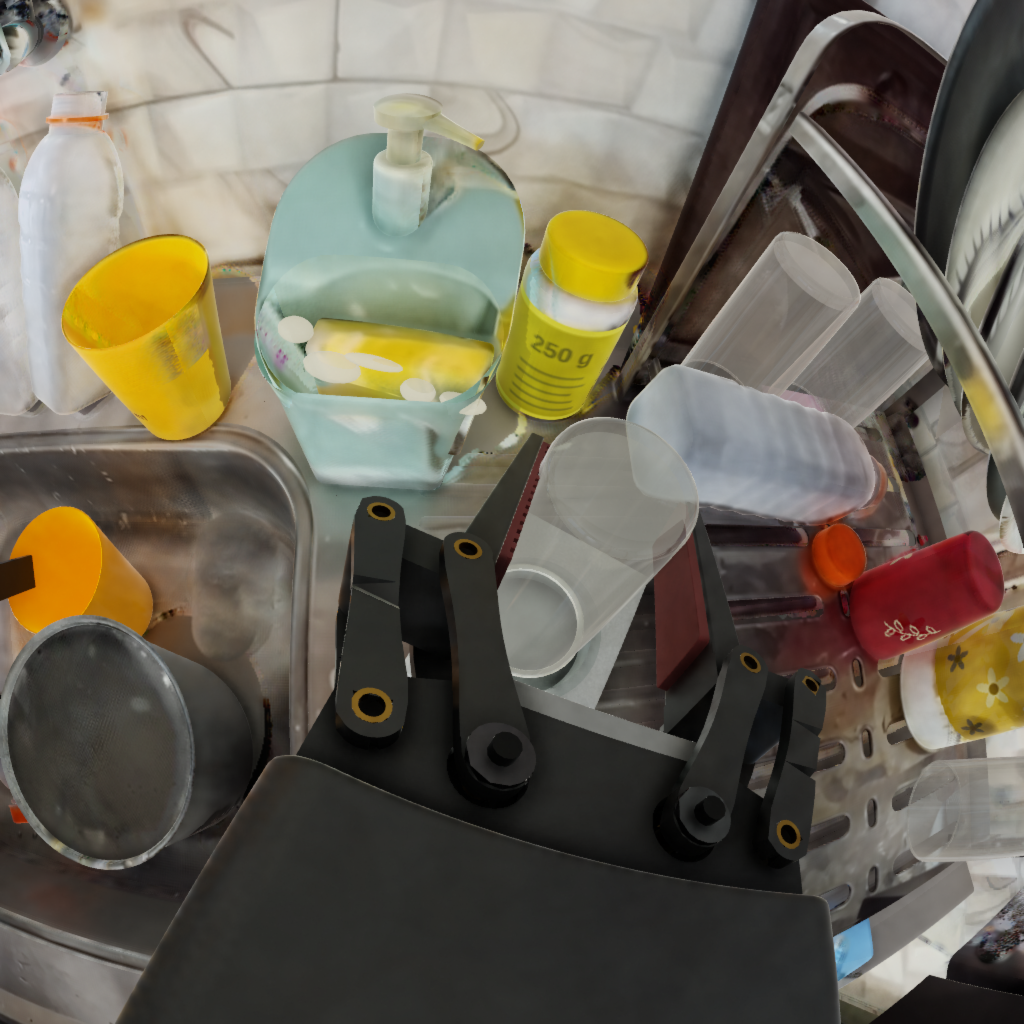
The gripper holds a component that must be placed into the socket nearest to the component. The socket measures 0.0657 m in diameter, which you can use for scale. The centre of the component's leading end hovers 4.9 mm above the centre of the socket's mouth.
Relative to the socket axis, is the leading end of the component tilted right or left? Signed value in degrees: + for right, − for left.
-1
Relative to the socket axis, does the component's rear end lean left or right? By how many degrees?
Right, 1 deg
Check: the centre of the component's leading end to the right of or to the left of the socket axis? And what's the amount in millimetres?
Left, 3.5 mm
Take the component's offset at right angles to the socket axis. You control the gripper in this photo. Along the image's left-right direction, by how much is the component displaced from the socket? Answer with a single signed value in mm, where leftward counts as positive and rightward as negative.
+3.5 mm
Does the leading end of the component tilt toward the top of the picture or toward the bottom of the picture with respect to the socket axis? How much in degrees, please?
Down, 6 deg
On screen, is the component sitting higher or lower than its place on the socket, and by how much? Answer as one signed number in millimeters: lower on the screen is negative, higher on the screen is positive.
+3.0 mm
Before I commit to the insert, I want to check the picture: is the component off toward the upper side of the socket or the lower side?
It's off toward the upper side in the picture.
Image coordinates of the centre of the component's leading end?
(525, 620)
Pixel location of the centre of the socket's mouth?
(530, 627)
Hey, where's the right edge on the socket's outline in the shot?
(591, 629)
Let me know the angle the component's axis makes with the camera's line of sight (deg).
23 deg
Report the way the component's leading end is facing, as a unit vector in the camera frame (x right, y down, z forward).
[-0.21, 0.50, 0.84]
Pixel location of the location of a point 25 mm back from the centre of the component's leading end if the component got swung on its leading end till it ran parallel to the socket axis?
(537, 608)
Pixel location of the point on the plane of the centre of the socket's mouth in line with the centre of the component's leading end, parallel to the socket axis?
(523, 622)
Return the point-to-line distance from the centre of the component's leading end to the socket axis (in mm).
4.6 mm
